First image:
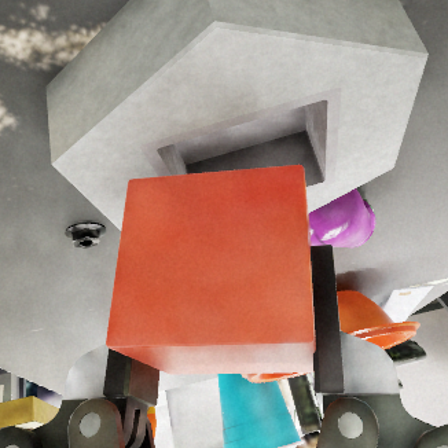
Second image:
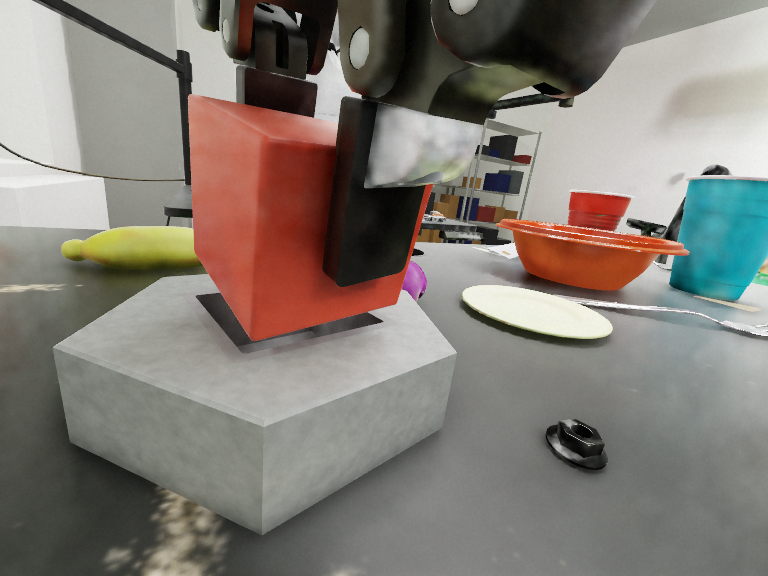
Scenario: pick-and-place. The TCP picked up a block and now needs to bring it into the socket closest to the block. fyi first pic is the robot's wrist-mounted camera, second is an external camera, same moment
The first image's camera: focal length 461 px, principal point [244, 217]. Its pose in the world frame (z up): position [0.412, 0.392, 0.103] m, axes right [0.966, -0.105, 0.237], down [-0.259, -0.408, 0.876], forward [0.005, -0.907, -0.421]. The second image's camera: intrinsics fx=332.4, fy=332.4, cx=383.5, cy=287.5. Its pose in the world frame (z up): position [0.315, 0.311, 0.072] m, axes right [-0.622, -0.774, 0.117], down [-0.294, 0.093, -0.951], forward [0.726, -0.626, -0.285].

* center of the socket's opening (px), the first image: [252, 167]
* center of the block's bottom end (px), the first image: [230, 210]
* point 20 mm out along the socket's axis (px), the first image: [268, 222]
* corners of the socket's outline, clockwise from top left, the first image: [155, 149], [327, 98], [325, 181], [197, 218]
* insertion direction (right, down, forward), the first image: [-0.24, -0.88, 0.42]
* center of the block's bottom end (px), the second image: [296, 279]
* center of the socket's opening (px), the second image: [288, 308]
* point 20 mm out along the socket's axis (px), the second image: [290, 252]
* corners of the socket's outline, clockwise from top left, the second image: [194, 295], [314, 282], [385, 321], [243, 354]
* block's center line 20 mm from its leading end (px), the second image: [304, 219]
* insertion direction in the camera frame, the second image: [-0.12, 0.95, 0.29]
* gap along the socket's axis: 13.8 mm
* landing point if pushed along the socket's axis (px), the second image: [294, 320]
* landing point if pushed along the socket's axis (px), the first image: [220, 172]

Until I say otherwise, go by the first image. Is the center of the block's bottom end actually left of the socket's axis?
yes

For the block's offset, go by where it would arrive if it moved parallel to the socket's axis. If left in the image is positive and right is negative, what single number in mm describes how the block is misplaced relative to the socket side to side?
+10.3 mm

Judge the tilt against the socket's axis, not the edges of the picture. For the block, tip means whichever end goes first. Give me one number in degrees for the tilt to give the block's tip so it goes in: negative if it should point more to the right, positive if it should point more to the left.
+14°

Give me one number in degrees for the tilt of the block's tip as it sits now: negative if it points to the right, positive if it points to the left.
-14°

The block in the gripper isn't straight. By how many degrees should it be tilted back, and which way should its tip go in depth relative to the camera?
2°, tip toward the camera

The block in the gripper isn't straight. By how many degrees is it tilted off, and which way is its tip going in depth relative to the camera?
2°, tip away from the camera

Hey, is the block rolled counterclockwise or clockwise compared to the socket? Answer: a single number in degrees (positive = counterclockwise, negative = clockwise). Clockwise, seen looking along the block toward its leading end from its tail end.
1

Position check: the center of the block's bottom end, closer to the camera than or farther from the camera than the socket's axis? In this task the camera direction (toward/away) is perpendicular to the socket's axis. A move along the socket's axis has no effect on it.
closer

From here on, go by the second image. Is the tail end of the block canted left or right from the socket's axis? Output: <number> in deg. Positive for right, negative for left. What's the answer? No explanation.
4
